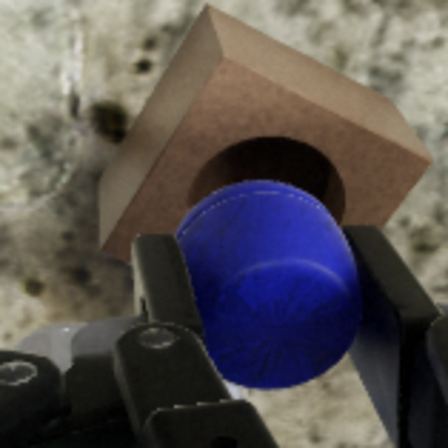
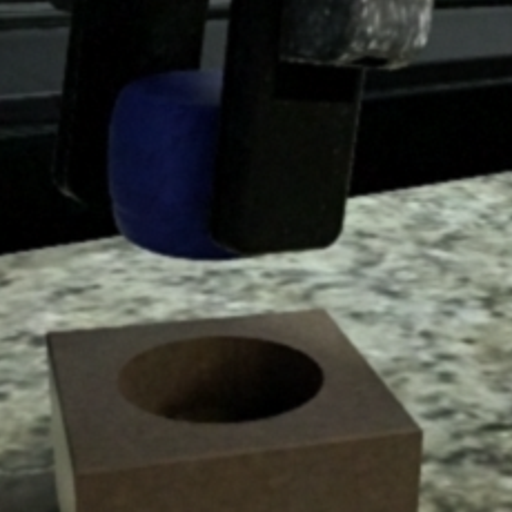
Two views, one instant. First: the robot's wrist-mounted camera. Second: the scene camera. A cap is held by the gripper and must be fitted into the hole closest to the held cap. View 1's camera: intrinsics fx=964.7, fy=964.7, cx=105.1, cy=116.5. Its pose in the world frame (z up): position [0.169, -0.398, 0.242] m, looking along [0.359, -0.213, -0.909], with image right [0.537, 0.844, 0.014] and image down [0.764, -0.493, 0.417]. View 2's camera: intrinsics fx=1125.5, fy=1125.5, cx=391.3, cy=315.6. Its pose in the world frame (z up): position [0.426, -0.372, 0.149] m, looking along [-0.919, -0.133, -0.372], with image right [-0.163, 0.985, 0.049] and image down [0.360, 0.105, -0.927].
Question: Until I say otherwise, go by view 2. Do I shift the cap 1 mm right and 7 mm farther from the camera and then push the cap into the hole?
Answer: Not yet. That move goes the wrong way. Shift the cap 1 mm right and 7 mm closer to the camera. Then push it straight in.
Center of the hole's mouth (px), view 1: [265, 207]
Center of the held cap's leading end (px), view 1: [252, 248]
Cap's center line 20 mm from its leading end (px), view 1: [272, 317]
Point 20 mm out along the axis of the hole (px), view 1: [283, 262]
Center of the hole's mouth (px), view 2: [221, 376]
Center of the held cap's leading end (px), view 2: [215, 231]
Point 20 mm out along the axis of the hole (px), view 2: [220, 256]
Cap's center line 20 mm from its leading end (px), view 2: [213, 104]
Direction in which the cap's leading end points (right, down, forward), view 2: [-0.04, 0.92, 0.39]
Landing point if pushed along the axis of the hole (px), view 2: [216, 357]
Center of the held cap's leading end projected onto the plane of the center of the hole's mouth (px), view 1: [236, 190]

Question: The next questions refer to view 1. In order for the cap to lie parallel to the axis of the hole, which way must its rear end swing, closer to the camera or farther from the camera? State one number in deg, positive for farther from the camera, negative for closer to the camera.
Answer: -1
